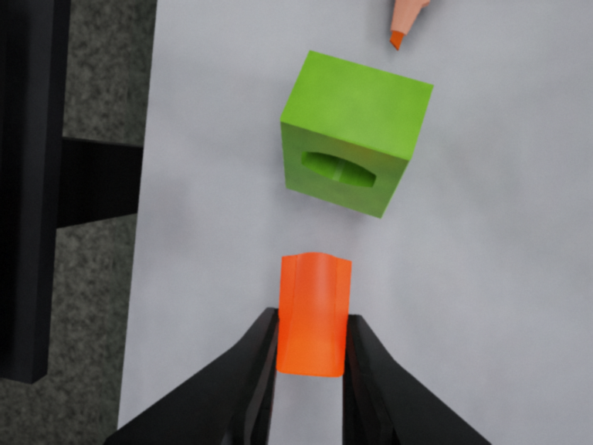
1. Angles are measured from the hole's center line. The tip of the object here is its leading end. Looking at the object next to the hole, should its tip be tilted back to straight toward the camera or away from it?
Its tip should be tilted back away from the camera.
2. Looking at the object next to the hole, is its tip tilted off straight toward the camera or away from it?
Its tip is tilted off toward the camera.
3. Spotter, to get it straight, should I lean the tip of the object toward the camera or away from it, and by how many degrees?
Away from the camera, 15°
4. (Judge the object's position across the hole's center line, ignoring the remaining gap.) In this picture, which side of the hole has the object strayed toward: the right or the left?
It has strayed toward the right.
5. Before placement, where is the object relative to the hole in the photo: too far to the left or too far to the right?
It's too far to the right.
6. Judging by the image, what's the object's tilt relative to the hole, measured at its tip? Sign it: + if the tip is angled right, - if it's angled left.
-16°
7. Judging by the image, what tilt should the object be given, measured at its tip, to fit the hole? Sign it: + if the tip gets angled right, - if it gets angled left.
16°
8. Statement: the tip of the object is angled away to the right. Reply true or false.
false
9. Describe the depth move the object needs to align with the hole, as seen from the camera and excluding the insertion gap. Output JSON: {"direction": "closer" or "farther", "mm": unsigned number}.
{"direction": "closer", "mm": 14}
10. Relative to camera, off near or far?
Far
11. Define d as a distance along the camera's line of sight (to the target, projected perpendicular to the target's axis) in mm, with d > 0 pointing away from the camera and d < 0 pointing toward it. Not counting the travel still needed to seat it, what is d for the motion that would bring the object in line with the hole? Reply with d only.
-14
